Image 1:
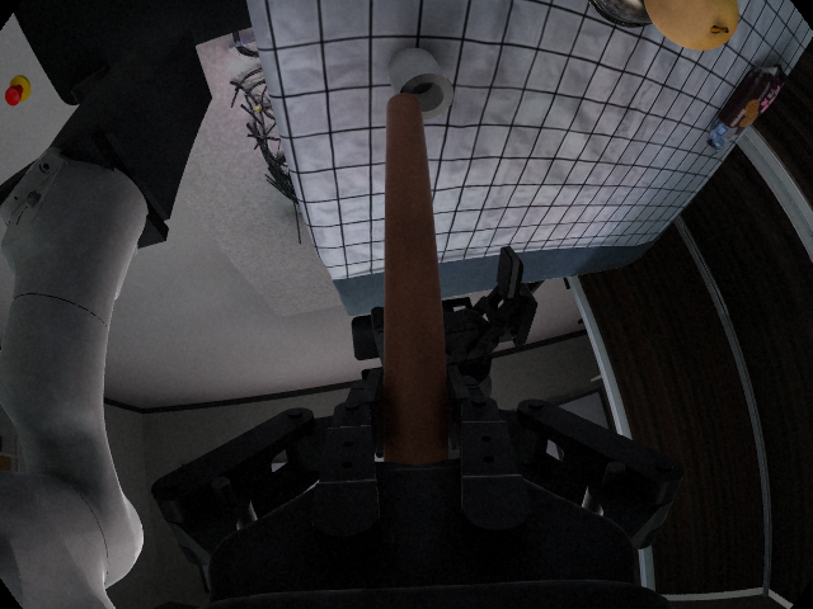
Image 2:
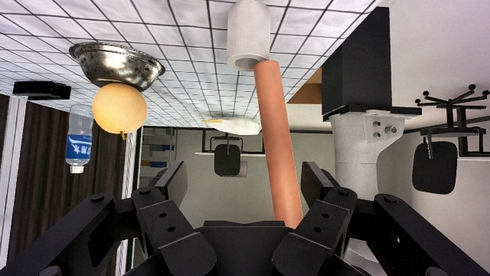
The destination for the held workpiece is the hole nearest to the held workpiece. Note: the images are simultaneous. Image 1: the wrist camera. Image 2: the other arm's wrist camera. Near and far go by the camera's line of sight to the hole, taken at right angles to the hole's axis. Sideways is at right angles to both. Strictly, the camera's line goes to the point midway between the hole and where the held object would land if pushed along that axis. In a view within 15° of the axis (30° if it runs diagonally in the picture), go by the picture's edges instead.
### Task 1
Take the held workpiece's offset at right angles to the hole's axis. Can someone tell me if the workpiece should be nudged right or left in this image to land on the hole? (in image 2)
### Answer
It should be nudged left.
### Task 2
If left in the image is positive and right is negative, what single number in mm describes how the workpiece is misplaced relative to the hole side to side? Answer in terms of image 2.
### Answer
-18.1 mm
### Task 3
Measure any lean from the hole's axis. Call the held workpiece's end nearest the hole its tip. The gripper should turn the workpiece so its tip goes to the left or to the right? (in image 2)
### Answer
So the tip goes to the right.
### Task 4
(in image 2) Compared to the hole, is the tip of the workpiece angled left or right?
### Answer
Left.
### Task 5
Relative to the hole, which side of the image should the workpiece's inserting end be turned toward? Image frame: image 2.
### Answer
Right
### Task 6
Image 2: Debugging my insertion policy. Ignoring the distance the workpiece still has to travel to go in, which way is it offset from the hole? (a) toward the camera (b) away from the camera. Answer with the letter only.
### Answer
a
